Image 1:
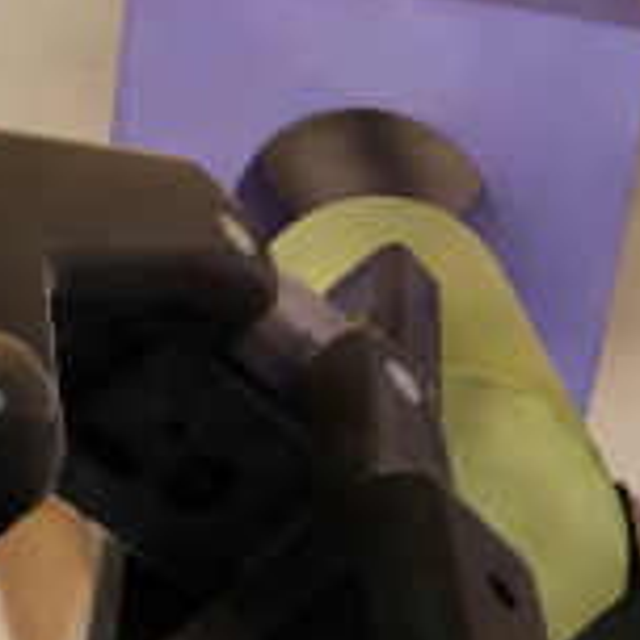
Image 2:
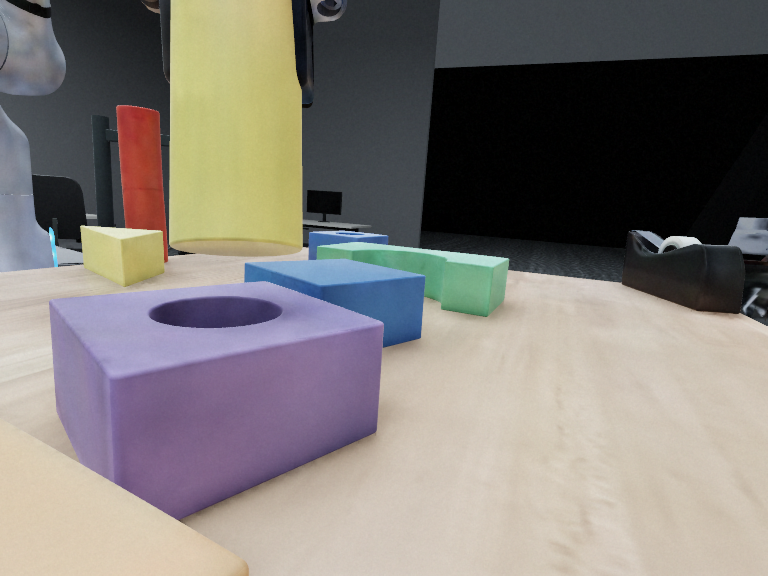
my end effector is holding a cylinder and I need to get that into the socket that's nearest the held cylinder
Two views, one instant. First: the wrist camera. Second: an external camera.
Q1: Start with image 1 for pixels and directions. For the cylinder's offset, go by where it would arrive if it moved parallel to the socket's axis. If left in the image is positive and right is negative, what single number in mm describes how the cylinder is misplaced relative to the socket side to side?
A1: -4.0 mm

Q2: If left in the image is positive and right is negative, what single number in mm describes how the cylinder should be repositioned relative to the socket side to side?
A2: +4.0 mm

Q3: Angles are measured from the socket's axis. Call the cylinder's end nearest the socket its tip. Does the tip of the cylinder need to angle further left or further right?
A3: Further right

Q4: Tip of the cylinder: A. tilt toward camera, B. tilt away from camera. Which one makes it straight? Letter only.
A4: A

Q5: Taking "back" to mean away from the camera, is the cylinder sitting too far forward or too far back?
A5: too far back

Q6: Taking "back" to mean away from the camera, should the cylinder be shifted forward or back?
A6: forward

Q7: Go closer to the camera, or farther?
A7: Closer.
